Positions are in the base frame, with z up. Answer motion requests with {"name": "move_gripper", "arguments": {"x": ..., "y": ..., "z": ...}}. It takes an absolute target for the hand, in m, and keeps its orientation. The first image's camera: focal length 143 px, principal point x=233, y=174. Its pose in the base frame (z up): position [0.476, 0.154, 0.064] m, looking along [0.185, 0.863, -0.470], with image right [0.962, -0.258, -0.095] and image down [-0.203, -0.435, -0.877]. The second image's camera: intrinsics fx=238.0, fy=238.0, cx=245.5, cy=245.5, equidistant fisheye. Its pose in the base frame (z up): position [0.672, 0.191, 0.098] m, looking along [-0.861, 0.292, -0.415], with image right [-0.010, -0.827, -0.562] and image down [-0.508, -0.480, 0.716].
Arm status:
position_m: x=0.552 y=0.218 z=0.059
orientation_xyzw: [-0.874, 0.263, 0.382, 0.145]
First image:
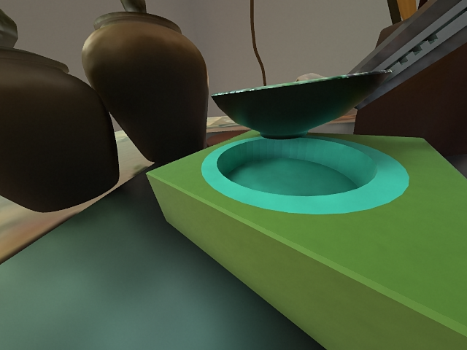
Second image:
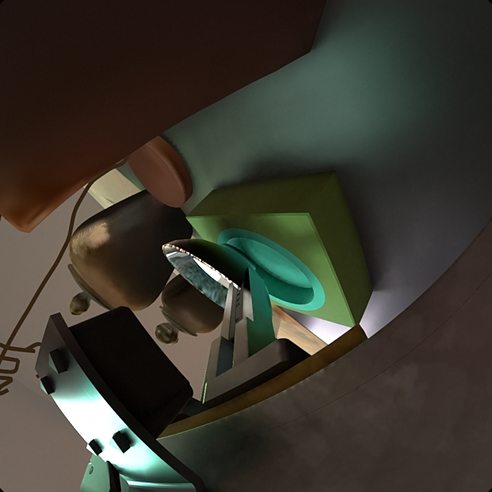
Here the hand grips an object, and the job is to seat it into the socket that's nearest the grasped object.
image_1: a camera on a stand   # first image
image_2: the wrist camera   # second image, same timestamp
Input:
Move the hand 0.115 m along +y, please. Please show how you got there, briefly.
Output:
Now at x=0.552 y=0.218 z=0.059
Move by x=0.000 y=0.115 z=0.000
x: 0.552 + 0.000 = 0.552
y: 0.218 + 0.115 = 0.333
z: 0.059 + 0.000 = 0.059
=> {"name": "move_gripper", "arguments": {"x": 0.552, "y": 0.333, "z": 0.059}}
